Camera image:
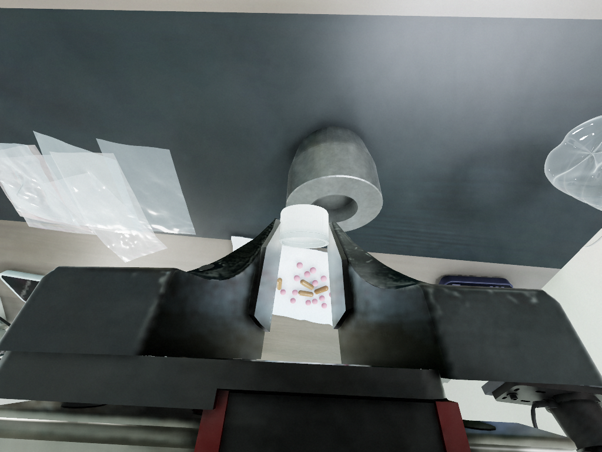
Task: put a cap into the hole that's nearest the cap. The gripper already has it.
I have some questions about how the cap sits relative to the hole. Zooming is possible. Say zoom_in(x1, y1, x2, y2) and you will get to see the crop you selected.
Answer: zoom_in(230, 120, 400, 290)
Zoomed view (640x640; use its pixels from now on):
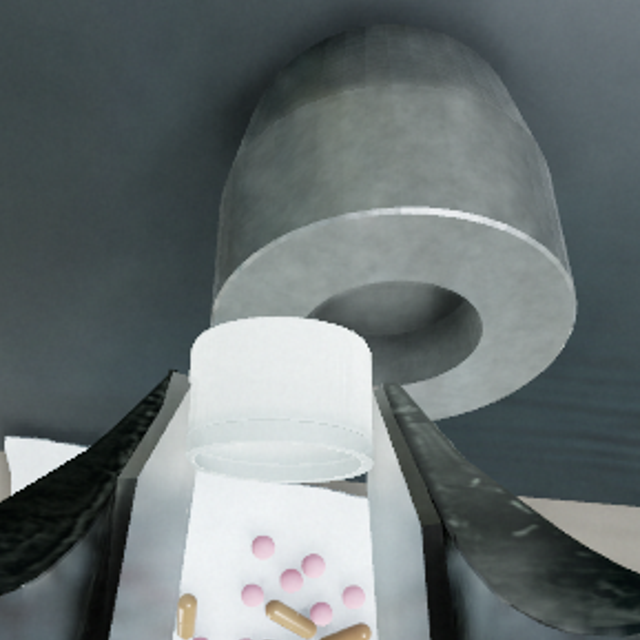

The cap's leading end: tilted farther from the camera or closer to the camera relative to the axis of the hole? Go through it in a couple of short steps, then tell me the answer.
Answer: If it were straight, the cap would be seen about 55° from end-on
It's seen about 69° from end-on
Its rear end leans 69 - 55 = 14° farther from the camera, so its leading end points closer to the camera
Final answer: closer

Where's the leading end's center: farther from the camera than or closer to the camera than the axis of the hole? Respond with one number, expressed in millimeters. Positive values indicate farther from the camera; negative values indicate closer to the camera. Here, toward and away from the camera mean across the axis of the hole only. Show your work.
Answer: Leading end at (281, 348), hole at (389, 338)
Gap along the axis ≈ 4.4 mm
Pushed straight in, it lands at (281, 328)
Its miss has a component of 13.0 px closer to the camera
Scale that way ≈ 3.27 px/mm
Offset = 13.0 / 3.27 = 4.0 mm
Final answer: -4.0

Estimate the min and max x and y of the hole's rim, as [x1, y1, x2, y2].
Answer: [298, 281, 482, 386]

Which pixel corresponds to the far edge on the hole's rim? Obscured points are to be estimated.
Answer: (385, 387)

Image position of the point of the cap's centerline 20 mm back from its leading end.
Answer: (277, 458)

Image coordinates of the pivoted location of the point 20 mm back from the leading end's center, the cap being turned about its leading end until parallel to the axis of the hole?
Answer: (278, 448)
